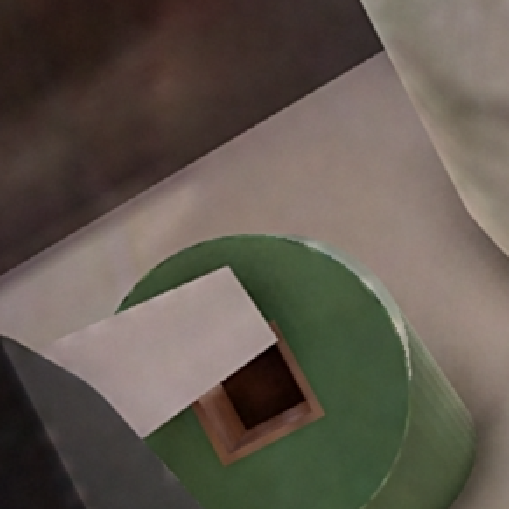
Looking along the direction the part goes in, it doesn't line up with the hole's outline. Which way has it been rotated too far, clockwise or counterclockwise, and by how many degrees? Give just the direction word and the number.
counterclockwise 6

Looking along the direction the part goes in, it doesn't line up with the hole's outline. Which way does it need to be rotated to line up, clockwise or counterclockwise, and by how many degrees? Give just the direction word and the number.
clockwise 6

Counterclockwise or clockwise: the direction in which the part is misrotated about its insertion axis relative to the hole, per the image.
counterclockwise

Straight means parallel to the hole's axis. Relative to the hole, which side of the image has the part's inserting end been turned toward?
Right

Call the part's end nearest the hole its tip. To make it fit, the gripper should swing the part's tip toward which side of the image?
Left

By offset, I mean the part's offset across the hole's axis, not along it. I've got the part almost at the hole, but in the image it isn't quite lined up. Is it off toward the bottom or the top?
top

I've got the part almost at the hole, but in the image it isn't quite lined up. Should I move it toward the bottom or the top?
bottom

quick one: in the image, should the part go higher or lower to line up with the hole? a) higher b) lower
b

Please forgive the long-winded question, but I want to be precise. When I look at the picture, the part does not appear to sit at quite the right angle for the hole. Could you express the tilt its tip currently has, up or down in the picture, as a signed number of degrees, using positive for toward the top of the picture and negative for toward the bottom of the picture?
+5°

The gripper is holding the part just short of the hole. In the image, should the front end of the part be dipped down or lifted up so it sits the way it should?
down

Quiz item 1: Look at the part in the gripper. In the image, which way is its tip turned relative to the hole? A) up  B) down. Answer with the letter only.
A

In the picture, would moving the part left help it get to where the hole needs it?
No

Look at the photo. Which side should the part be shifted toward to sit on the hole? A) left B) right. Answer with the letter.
B

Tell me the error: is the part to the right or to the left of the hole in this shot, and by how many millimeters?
To the left, 2.5 millimeters
